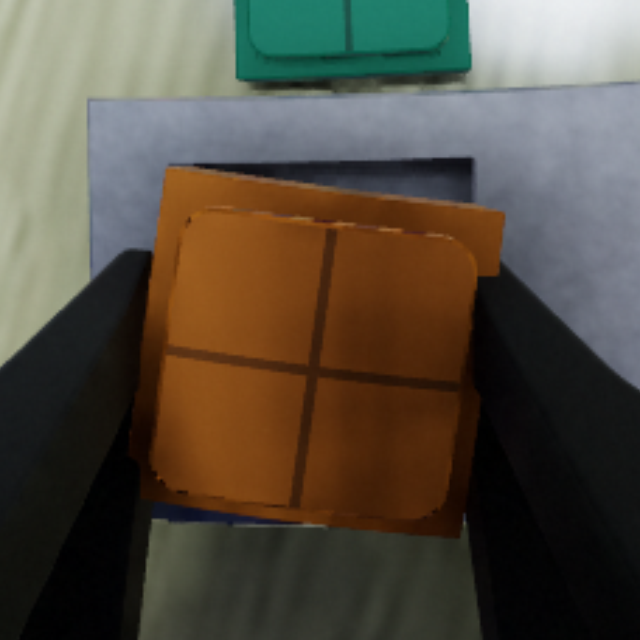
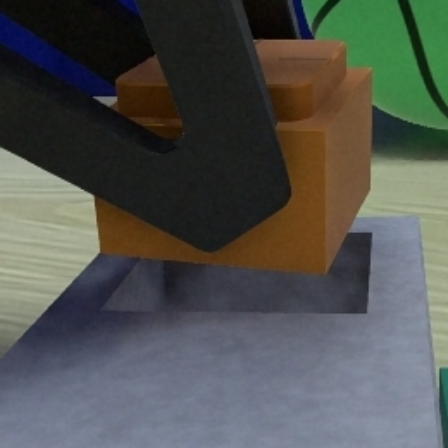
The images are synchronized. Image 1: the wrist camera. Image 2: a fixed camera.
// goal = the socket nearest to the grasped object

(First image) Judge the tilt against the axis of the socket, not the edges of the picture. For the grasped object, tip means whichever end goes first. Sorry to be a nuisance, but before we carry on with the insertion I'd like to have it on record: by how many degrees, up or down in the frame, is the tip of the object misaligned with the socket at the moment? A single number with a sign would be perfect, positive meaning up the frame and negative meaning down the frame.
-2°

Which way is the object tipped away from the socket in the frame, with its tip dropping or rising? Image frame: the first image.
dropping

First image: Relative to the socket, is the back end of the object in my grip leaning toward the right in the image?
Yes

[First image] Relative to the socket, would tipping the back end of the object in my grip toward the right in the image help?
No

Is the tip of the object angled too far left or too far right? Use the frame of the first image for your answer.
Too far left

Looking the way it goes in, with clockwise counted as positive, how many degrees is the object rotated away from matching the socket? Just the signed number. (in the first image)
+9

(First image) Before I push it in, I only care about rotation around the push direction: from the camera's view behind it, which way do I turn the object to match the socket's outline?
Counterclockwise

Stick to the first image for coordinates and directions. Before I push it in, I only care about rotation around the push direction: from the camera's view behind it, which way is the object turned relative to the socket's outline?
Clockwise
